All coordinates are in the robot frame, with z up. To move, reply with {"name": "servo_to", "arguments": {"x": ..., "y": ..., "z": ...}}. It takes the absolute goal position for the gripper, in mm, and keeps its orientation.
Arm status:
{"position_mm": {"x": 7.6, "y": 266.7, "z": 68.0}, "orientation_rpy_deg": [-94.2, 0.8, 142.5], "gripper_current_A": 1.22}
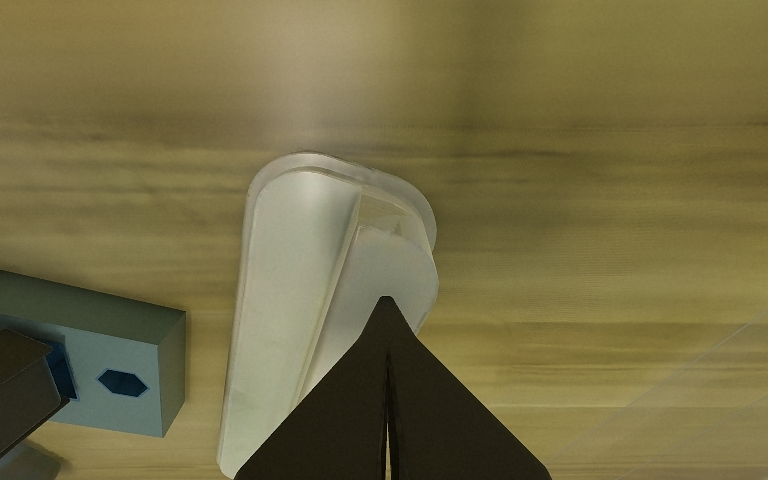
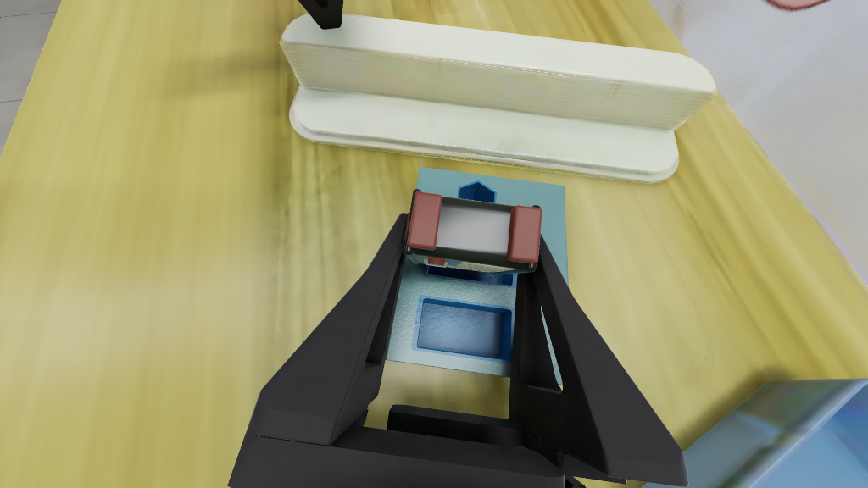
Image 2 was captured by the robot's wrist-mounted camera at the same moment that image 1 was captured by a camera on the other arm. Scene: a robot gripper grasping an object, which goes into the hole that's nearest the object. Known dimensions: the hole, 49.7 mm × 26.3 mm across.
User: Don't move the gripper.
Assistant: {"name": "servo_to", "arguments": {"x": 7.6, "y": 266.7, "z": 68.0}}
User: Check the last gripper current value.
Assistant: 1.22 A
